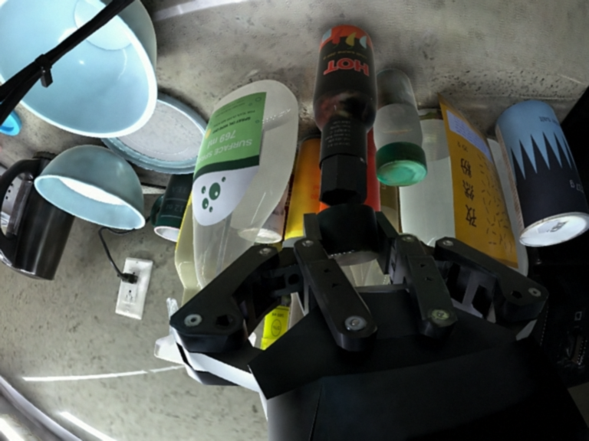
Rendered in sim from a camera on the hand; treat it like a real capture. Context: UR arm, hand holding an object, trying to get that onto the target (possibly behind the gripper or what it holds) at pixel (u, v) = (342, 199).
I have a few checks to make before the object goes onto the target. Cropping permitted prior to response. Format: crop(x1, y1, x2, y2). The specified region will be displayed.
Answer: crop(290, 150, 420, 280)
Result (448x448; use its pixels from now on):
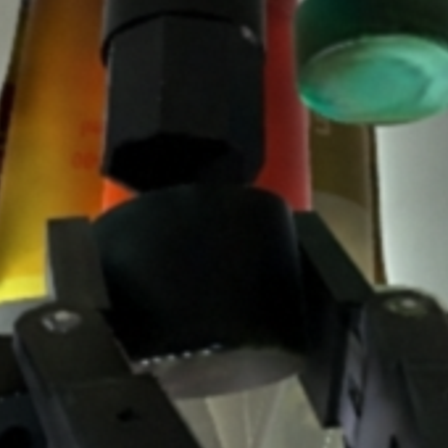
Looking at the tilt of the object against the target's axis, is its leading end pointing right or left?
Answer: Left
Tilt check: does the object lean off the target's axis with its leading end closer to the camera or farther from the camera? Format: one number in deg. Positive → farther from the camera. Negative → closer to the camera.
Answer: -1
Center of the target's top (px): (180, 168)
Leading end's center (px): (189, 225)
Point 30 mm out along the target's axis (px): (172, 338)
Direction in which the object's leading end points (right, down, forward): [-0.05, -0.93, 0.36]
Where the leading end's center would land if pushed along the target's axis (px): (191, 164)
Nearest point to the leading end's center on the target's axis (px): (177, 229)
